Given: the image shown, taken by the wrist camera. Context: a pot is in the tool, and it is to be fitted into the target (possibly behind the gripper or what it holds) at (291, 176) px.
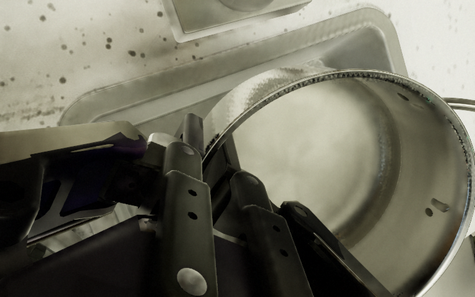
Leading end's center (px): (289, 168)
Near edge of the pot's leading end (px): (200, 149)
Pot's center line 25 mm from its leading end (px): (304, 187)
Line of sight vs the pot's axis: 30 deg
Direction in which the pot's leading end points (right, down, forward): [-0.19, -0.34, 0.92]
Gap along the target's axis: 36.7 mm
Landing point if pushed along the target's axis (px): (260, 164)
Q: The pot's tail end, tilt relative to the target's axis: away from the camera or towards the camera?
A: Towards
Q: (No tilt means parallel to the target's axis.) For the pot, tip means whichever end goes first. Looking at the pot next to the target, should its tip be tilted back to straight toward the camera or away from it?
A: Its tip should be tilted back toward the camera.
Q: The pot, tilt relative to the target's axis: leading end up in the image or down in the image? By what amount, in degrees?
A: 20 deg up
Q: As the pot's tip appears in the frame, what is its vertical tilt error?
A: Tip tilted up
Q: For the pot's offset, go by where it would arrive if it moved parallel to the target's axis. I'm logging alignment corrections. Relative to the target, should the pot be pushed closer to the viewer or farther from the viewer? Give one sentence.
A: It should be pushed farther from the viewer.
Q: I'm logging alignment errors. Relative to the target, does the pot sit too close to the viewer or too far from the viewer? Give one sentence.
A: It sits too close to the viewer.
